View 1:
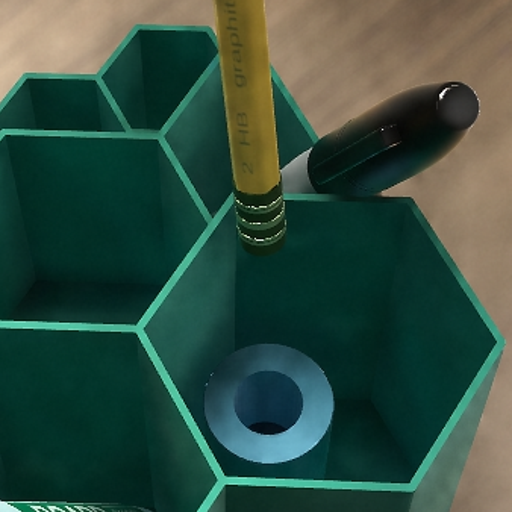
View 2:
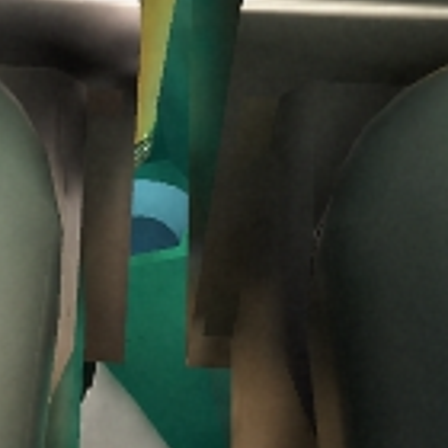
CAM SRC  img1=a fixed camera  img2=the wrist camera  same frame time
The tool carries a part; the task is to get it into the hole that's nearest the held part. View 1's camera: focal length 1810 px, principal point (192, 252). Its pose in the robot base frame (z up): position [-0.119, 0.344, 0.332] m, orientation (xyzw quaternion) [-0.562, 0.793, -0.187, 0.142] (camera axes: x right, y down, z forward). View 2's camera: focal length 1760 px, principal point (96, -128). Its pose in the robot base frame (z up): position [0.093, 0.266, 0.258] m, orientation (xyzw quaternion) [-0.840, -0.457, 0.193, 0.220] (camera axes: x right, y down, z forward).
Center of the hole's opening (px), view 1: (268, 402)
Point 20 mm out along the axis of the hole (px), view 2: (121, 204)
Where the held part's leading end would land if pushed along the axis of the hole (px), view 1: (257, 369)

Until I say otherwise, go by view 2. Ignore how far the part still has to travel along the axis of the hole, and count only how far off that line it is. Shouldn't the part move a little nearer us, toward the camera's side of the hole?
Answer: No

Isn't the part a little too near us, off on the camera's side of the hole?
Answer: Yes
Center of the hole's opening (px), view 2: (137, 258)
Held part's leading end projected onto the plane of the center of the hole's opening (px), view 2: (160, 298)
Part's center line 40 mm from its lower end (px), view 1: (244, 59)
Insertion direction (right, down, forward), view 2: [0.12, 0.55, 0.83]
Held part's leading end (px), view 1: (263, 239)
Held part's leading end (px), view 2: (118, 142)

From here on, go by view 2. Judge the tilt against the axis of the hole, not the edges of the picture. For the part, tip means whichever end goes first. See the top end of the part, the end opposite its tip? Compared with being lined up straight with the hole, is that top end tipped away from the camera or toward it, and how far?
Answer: Toward the camera, 14 degrees.

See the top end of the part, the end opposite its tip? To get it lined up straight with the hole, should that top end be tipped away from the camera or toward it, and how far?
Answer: Away from the camera, 14 degrees.
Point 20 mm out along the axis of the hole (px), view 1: (270, 359)
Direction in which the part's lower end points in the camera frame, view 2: [-0.01, 0.36, 0.93]
